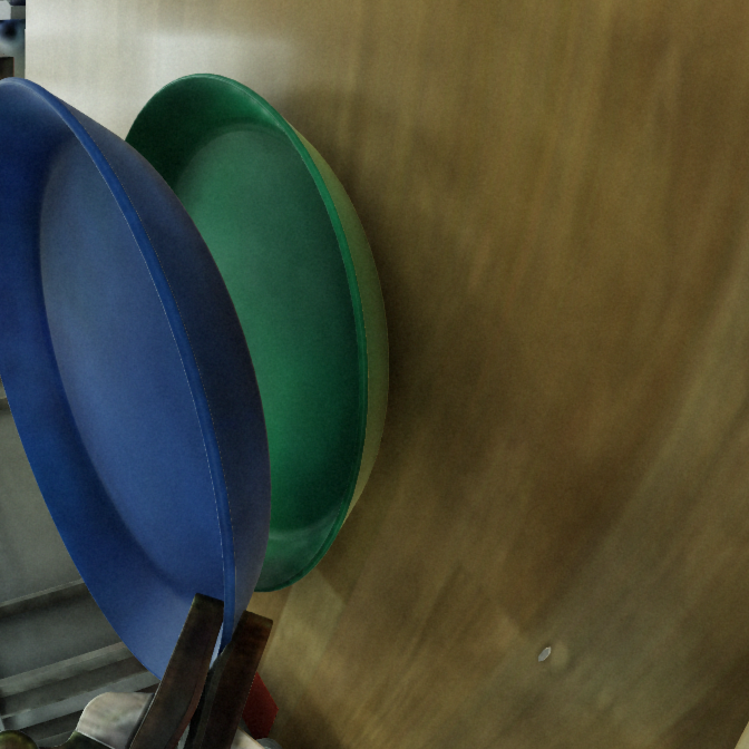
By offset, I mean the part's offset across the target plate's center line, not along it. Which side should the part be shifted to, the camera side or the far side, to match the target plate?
The far side, 19.2 mm.

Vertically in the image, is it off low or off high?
Low

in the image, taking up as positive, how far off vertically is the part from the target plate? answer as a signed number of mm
-9.6 mm

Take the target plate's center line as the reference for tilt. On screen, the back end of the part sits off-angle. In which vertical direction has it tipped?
Down

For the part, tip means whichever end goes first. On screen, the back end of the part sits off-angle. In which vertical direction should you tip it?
Up

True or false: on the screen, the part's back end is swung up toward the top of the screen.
False
